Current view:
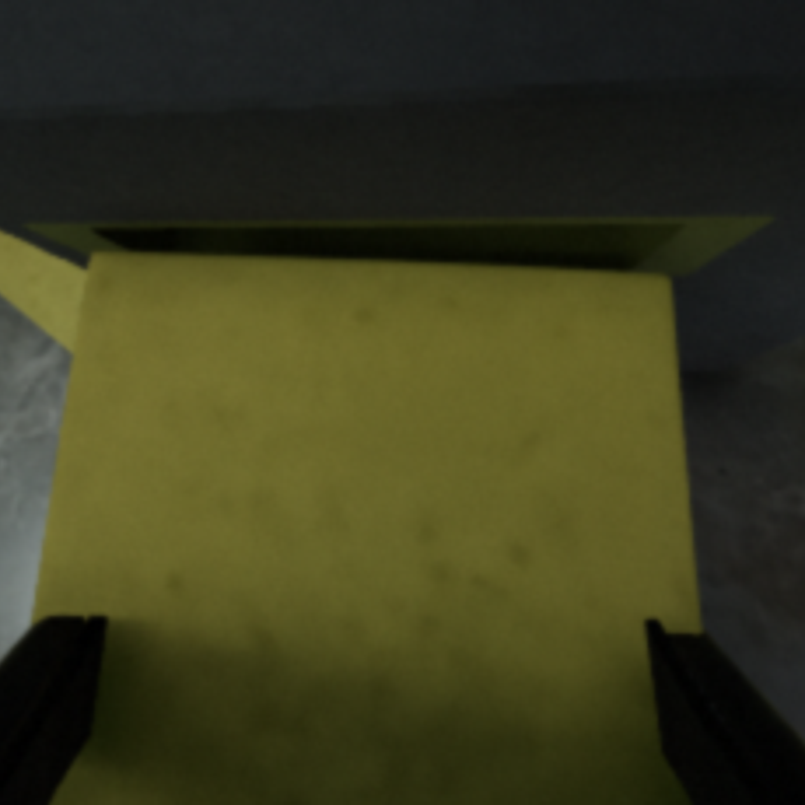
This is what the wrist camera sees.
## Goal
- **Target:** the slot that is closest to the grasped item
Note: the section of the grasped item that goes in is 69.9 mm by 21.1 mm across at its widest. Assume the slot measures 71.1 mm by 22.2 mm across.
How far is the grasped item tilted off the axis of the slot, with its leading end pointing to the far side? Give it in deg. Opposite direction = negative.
3

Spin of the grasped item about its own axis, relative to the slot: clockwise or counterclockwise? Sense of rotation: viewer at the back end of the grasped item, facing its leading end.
clockwise

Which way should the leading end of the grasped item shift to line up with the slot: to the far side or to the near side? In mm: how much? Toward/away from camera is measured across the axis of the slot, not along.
near side, 2.7 mm

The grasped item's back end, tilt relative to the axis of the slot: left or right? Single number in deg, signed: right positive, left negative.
0

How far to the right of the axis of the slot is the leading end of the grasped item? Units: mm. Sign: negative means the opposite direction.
-0.1

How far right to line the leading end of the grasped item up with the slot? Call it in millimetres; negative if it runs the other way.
0.1
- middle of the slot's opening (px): [375, 250]
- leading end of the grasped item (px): [373, 279]
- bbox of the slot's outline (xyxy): [104, 224, 685, 271]
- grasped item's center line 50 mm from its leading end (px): [361, 734]
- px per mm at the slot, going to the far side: 1.9
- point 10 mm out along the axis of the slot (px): [373, 327]
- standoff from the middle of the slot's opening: 3.3 mm
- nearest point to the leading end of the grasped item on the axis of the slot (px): [374, 275]
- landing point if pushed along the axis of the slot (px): [374, 255]
